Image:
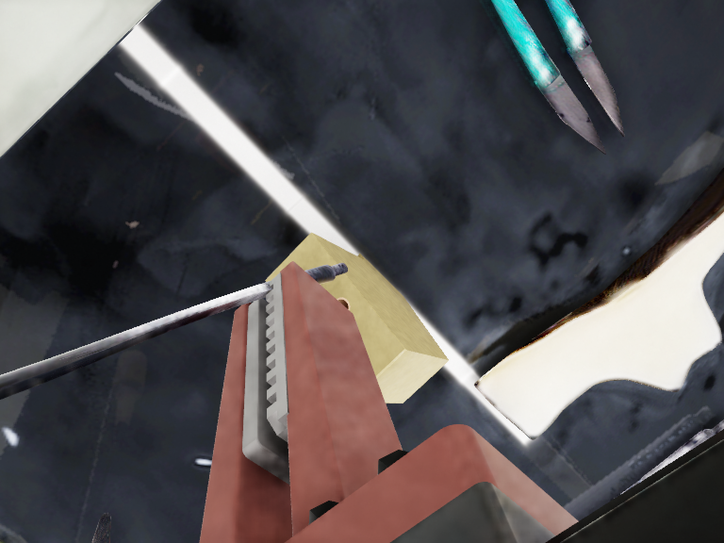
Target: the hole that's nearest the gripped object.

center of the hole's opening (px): (340, 309)
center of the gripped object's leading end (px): (344, 267)
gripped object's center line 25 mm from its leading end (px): (300, 282)
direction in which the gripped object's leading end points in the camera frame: [0.37, -0.14, 0.92]
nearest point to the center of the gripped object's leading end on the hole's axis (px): (330, 306)
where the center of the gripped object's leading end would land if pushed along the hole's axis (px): (353, 271)

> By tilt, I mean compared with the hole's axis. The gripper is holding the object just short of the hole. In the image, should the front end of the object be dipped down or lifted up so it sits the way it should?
down

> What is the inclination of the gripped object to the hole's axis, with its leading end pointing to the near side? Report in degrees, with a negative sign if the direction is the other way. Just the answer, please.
-11

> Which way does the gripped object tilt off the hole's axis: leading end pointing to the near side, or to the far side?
far side
